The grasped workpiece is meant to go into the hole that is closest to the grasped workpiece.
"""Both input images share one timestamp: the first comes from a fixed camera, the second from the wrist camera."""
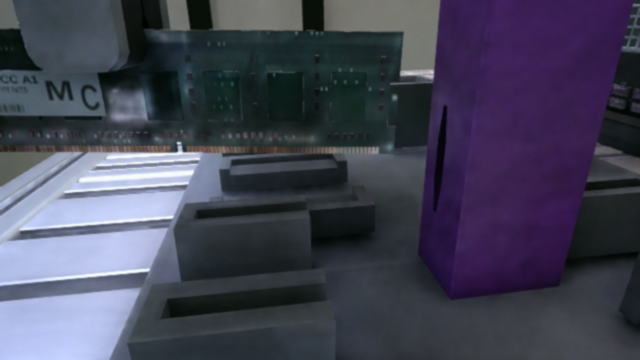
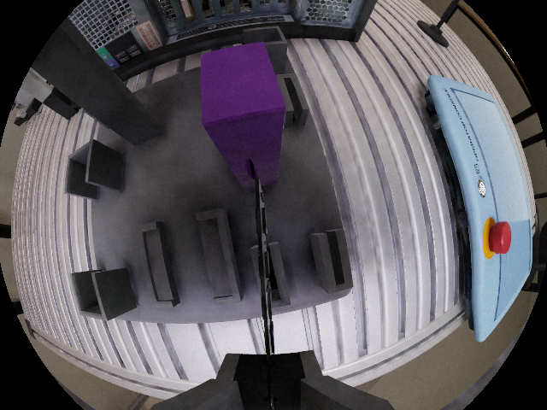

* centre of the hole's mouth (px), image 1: (439, 161)
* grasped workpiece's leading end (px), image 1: (397, 95)
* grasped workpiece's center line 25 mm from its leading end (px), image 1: (294, 95)
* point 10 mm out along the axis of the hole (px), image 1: (404, 163)
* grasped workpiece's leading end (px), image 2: (259, 188)
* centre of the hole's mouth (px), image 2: (251, 170)
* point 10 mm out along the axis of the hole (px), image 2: (255, 190)
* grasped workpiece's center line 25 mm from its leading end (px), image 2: (264, 257)
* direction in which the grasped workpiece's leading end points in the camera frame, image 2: [-0.07, -0.98, 0.17]
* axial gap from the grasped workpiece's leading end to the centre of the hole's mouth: 13.9 mm
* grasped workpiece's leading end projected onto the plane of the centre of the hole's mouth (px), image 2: (253, 154)
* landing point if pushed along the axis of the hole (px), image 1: (451, 93)
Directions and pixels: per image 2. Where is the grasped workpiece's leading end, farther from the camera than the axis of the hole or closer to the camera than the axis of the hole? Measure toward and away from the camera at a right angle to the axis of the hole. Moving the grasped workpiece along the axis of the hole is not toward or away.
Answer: closer
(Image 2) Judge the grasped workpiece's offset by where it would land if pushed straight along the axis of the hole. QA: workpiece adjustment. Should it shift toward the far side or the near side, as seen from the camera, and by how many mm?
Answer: Far side, 18.8 mm
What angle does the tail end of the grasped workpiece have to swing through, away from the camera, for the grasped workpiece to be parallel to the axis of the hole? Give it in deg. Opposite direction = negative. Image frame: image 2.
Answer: +1
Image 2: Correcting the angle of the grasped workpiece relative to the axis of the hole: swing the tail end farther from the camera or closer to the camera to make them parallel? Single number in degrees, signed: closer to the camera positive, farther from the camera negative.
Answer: -1
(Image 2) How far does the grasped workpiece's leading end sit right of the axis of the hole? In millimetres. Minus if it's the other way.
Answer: +2.0
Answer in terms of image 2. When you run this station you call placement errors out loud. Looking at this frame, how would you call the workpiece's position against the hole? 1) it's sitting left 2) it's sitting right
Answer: 2
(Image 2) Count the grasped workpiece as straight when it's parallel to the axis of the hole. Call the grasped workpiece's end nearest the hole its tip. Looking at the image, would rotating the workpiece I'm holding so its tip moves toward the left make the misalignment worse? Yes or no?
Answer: No
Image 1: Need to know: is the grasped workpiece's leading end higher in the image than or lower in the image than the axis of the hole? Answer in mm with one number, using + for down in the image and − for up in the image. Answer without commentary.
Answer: -17.3
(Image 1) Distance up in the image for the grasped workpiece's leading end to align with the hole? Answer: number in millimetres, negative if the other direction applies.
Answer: -17.3
